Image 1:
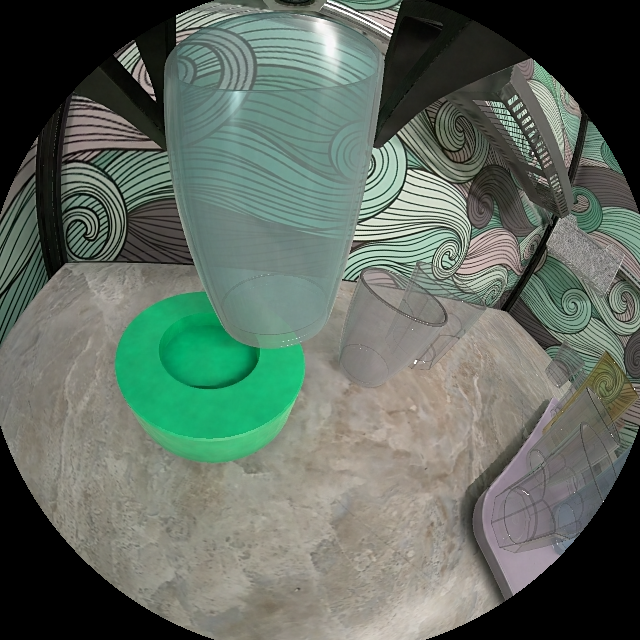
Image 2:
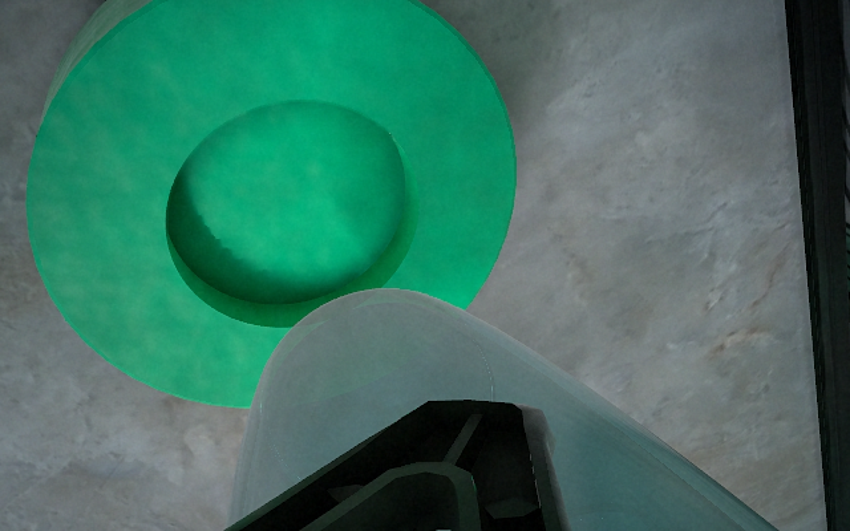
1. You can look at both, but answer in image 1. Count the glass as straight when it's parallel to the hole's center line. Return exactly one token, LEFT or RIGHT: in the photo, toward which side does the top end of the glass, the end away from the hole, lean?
LEFT
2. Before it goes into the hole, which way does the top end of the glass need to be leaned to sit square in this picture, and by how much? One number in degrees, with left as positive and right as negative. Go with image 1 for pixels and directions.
-15°
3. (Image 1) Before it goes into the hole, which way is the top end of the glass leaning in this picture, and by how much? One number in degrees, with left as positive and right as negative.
15°
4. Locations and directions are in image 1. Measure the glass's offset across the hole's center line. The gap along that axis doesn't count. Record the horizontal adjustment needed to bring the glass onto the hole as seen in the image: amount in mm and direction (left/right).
34 mm left
